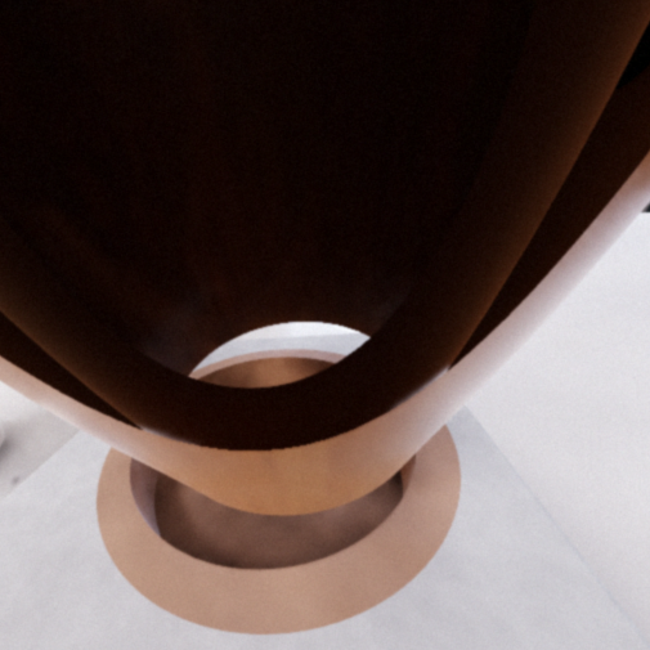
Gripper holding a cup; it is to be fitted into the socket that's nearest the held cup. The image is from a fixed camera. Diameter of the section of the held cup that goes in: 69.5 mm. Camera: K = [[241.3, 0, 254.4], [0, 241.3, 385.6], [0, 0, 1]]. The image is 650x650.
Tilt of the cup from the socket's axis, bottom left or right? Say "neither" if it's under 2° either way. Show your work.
Bottom at x=281, y=385
50 mm back along its center line: x=224, y=109
If it were straight, that would be at x=250, y=120
The difference has a component of 25.9 px left
At about 7.13 px/mm, that's 25.9 / 7.13 = 3.6 mm
Its back end leans asin(3.6 / 50) = 4° that way, so its bottom points right
Answer: Right
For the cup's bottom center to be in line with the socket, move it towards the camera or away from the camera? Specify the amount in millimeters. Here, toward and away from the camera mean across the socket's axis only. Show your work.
Bottom at x=281, y=385, socket at x=263, y=417
Gap along the axis ≈ 8.6 mm
Pushed straight in, it lands at x=284, y=409
Its miss has a component of 4.2 px away from the camera
Scale that way ≈ 2.26 px/mm
Offset = 4.2 / 2.26 = 1.9 mm
Answer: Towards, 1.9 mm
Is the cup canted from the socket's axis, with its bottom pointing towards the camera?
No
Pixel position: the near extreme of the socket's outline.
x=276, y=568
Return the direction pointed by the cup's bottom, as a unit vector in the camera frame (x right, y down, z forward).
[0.22, 0.69, 0.69]
